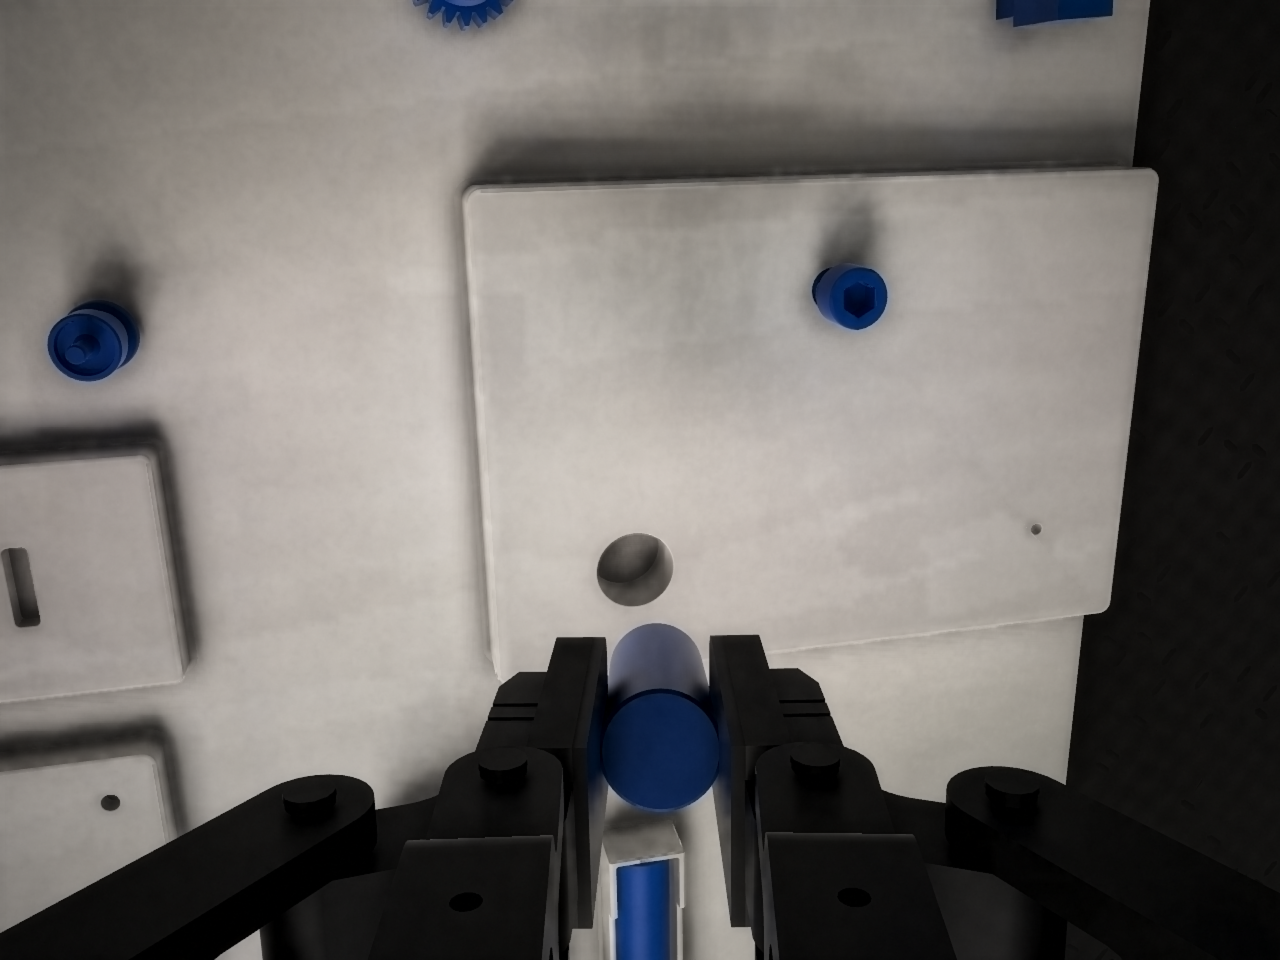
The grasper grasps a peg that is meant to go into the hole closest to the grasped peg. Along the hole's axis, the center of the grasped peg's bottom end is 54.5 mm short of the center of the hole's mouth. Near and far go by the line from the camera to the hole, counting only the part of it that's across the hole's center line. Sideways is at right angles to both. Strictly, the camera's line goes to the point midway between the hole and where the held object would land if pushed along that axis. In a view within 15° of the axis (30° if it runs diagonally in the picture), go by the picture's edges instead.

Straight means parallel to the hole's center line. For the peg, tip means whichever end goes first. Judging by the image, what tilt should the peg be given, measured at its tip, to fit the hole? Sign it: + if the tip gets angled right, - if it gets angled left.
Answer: -5°
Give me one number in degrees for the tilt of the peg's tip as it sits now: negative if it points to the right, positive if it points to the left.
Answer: -5°
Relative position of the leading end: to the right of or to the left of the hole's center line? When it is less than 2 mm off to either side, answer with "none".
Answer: left
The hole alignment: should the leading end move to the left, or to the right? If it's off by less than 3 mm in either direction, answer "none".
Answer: right
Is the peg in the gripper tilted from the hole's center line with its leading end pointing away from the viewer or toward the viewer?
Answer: away
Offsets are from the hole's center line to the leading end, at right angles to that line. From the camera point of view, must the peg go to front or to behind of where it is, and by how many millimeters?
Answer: To behind, 7.4 mm
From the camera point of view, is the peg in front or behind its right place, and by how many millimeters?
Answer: In front, 7.4 mm
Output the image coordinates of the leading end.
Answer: [656, 668]
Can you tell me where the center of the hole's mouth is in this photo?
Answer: [635, 570]
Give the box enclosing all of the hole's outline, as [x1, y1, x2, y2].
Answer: [597, 533, 672, 605]
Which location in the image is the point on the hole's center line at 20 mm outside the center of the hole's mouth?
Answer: [657, 606]
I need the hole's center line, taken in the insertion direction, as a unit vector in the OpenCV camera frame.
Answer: [-0.22, -0.29, 0.93]
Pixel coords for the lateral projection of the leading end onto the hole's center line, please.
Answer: [704, 684]
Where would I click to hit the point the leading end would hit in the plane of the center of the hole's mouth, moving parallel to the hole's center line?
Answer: [596, 555]
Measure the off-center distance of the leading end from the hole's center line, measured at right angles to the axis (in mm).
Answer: 9.4
